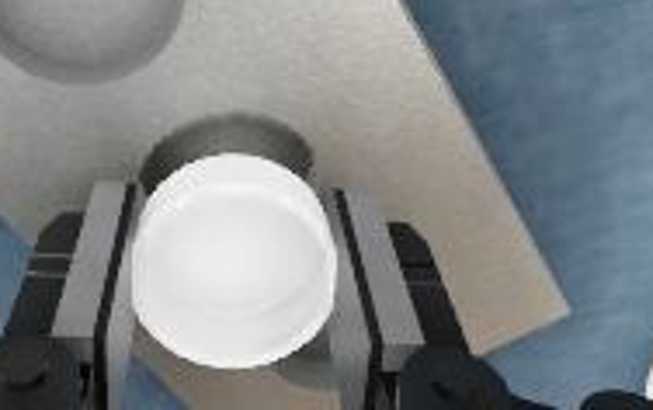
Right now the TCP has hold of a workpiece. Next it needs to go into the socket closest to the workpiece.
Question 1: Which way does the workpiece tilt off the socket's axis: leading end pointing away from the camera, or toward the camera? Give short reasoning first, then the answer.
Leading end at [233, 234]
10 mm back along its center line: [233, 268]
If it were straight, that would be at [239, 278]
The difference has a component of 9.3 px toward the camera
At about 4.74 px/mm, that's 9.3 / 4.74 = 2.0 mm
Its tail end leans asin(2.0 / 10) = 12° that way, so its leading end points away from the camera
Answer: away
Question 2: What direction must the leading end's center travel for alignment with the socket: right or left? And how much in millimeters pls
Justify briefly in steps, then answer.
Leading end at [233, 234], socket at [229, 189]
Gap along the axis ≈ 12.2 mm
Pushed straight in, it lands at [226, 189]
Its miss has a component of 2.6 px left
Scale that way ≈ 5.53 px/mm
Offset = 2.6 / 5.53 = 0.5 mm
Answer: right, 0.5 mm
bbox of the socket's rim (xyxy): [137, 112, 319, 258]
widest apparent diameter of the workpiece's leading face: 183 px
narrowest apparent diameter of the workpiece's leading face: 161 px
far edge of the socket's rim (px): [238, 257]
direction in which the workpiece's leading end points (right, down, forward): [-0.01, -0.30, 0.95]
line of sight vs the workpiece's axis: 31 deg
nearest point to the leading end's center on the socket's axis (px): [235, 235]
